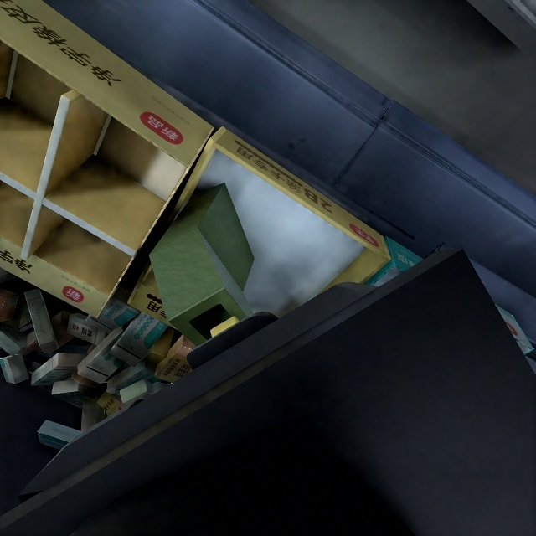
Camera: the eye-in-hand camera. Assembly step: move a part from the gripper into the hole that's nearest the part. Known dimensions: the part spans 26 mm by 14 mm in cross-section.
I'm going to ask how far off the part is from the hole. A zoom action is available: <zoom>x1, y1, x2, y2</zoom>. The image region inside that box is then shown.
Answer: <zoom>170, 250, 300, 380</zoom>
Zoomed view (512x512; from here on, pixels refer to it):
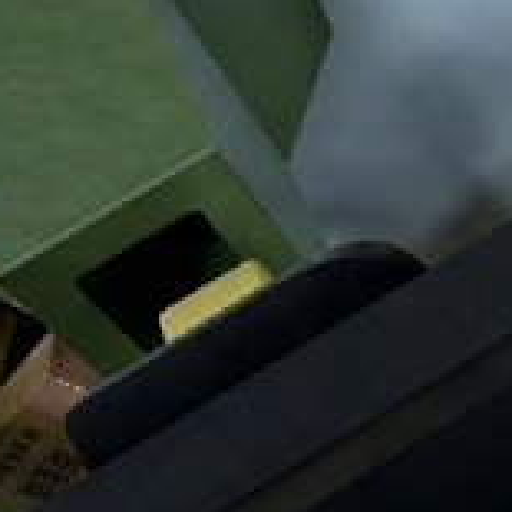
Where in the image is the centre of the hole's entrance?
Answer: (187, 301)
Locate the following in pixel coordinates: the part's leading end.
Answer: (249, 337)
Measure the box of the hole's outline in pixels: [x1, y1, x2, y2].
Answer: [70, 206, 291, 385]
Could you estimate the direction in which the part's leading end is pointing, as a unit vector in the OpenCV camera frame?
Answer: [-0.37, -0.58, 0.73]
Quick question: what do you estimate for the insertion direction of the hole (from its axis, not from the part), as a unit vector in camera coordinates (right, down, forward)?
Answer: [-0.39, -0.64, 0.67]
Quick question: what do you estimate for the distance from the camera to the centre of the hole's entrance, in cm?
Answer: 18.1 cm
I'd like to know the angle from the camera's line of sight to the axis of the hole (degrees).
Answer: 53 degrees
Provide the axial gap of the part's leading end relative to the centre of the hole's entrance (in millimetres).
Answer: 4.4 mm
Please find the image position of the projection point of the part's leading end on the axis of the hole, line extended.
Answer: (198, 328)
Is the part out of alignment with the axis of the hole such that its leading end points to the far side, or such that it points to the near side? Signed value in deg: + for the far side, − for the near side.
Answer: 5
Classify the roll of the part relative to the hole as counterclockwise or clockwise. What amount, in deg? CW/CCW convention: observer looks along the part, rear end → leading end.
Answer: 0 degrees
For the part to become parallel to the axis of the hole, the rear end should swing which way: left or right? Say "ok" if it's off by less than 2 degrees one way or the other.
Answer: ok
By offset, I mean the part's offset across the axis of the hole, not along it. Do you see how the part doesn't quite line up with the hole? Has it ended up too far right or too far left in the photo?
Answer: It's ended up too far right.
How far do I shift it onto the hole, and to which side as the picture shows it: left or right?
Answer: 5.4 mm to the left
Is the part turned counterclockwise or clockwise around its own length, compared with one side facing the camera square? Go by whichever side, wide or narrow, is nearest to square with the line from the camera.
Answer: counterclockwise
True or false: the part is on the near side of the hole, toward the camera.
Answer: False
